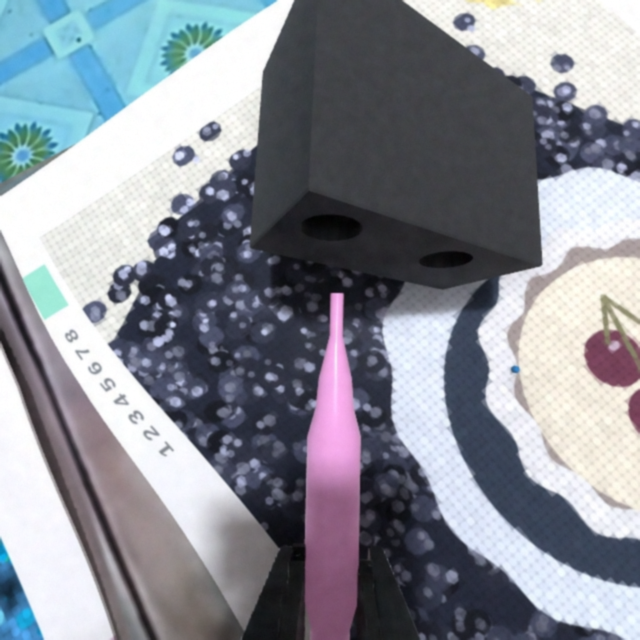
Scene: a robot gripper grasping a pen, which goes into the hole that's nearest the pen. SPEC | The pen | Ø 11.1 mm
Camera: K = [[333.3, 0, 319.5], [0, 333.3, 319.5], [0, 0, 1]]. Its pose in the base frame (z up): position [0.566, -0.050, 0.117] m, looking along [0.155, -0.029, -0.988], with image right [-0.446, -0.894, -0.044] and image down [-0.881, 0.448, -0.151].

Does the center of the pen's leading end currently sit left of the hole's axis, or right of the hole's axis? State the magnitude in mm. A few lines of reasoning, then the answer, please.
Leading end at [337, 293], hole at [331, 228]
Gap along the axis ≈ 13.3 mm
Pushed straight in, it lands at [339, 234]
Its miss has a component of 8.1 px right
Scale that way ≈ 4.65 px/mm
Offset = 8.1 / 4.65 = 1.7 mm
=> 1.7 mm right

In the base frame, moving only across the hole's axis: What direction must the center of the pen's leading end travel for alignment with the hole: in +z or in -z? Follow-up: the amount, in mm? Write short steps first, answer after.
Move right ≈ -1.7 mm, along [-0.48, -0.88, -0.01]
Move away from the camera ≈ -3.1 mm, along [0.01, 0.01, -1.00]
z: -1.7 × -0.01 + -3.1 × -1.0 = 3.1 mm
=> 3.1 mm +z

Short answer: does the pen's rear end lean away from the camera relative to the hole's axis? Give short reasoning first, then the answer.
If it were straight, the pen would be seen about 77° from end-on
It's seen about 83° from end-on
Its rear end leans 83 - 77 = 6° away from the camera, so its leading end points toward the camera
=> Yes

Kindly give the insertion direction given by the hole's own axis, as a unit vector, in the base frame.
[0.88, -0.48, 0.00]

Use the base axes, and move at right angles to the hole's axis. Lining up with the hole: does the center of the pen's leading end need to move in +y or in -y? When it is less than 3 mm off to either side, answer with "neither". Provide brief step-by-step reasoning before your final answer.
Move right ≈ -1.7 mm, along [-0.48, -0.88, -0.01]
Move away from the camera ≈ -3.1 mm, along [0.01, 0.01, -1.00]
y: -1.7 × -0.88 + -3.1 × 0.01 = 1.5 mm
=> neither

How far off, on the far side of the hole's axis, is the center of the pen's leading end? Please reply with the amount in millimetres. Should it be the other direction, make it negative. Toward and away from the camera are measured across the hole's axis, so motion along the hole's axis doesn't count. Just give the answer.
3.1

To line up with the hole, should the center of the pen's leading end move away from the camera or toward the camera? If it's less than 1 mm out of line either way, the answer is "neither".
Toward

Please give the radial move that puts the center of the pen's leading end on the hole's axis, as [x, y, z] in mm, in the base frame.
[0.8, 1.5, 3.1]

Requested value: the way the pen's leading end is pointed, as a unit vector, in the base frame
[0.88, -0.47, 0.10]

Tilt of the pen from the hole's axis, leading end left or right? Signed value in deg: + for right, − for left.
-1
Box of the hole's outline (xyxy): [299, 214, 362, 240]
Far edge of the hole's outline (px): [331, 240]
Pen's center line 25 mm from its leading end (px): [334, 412]
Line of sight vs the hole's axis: 66 degrees
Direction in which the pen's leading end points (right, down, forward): [0.02, -1.00, 0.05]
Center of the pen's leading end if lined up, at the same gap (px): [328, 290]
